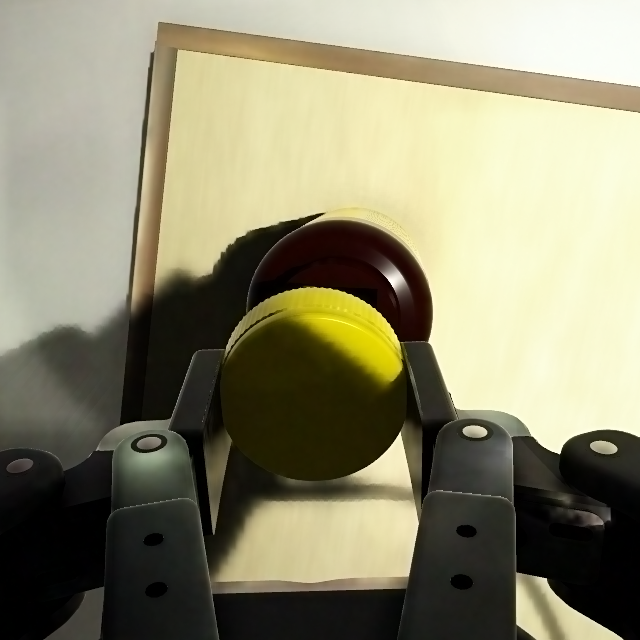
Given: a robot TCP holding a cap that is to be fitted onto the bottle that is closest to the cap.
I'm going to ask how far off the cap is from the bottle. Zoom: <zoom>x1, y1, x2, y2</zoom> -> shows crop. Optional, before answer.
<zoom>120, 210, 450, 540</zoom>
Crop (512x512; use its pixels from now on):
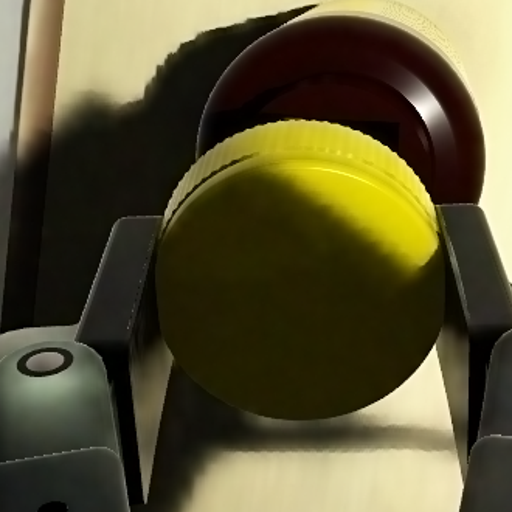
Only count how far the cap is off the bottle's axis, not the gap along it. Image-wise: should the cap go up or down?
Up
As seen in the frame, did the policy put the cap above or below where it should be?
Below
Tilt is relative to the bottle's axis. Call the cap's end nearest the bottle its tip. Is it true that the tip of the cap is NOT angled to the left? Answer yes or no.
no
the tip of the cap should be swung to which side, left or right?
right
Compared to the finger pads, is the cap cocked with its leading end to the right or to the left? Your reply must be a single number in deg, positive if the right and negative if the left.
0
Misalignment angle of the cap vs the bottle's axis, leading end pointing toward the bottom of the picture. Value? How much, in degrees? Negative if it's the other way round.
-12
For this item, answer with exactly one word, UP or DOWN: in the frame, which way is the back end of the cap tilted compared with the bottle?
DOWN
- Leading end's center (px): (300, 250)
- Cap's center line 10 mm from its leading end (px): (300, 283)
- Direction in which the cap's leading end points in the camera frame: [-0.01, -0.38, 0.92]
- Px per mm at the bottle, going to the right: 6.4
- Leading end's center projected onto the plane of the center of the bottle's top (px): (312, 222)
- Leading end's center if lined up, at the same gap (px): (319, 210)
